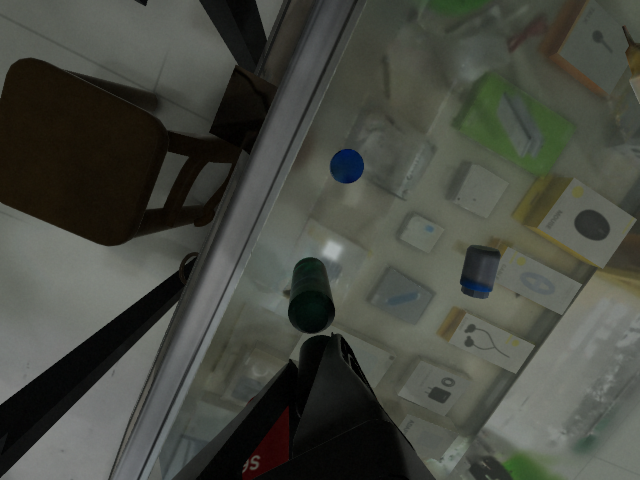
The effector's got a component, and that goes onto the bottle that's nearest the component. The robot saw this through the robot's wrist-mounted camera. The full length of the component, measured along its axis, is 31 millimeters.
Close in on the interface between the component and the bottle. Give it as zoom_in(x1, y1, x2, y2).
zoom_in(270, 270, 400, 400)
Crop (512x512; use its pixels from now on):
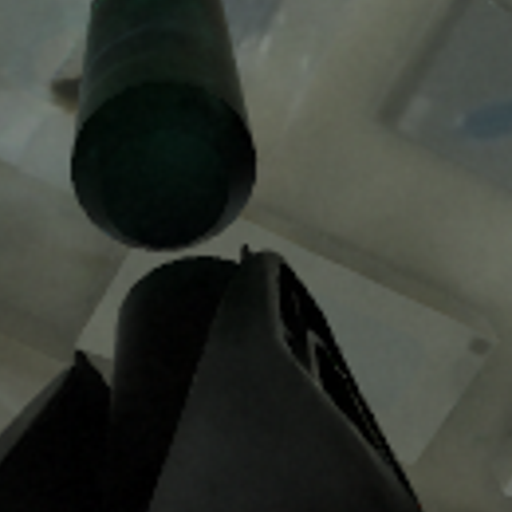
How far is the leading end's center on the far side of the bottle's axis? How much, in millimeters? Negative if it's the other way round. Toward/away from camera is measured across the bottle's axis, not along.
4
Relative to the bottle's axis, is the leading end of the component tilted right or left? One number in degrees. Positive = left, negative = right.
-2
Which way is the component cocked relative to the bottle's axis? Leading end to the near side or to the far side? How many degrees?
3° to the near side
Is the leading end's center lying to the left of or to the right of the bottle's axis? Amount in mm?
4 mm right
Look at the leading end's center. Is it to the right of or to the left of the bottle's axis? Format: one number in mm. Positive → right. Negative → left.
4
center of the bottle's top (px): (165, 190)
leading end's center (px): (201, 329)
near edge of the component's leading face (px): (196, 255)
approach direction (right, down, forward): [-0.05, -0.22, 0.97]
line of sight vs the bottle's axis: 29°
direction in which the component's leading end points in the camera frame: [-0.02, -0.27, 0.96]
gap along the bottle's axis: 28 mm
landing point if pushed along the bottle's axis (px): (190, 212)
